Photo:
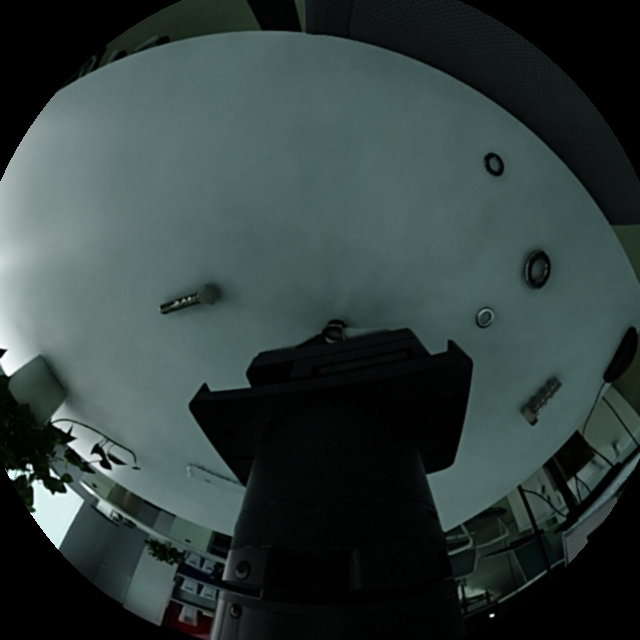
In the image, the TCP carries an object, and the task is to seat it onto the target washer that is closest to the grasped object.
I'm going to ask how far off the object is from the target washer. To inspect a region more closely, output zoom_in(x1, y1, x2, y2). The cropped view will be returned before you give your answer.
zoom_in(300, 300, 400, 400)
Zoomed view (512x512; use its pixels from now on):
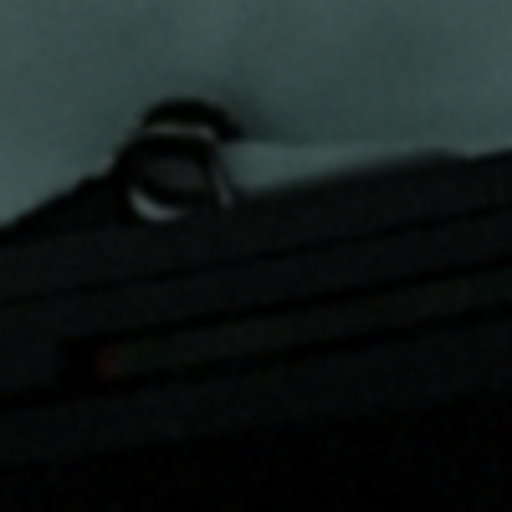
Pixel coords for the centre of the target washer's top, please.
(185, 159)
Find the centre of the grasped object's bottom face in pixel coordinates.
(168, 186)
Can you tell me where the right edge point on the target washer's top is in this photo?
(250, 161)
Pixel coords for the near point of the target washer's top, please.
(187, 101)
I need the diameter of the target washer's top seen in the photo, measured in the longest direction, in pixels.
128 px
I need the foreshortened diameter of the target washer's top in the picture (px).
112 px
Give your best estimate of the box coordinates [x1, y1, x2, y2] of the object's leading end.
[100, 124, 237, 245]
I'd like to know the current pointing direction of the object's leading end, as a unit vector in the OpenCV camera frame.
[0.02, -0.41, 0.91]
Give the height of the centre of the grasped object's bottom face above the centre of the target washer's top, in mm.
14 mm
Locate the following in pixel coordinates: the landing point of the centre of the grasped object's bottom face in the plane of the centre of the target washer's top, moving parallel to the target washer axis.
(170, 141)
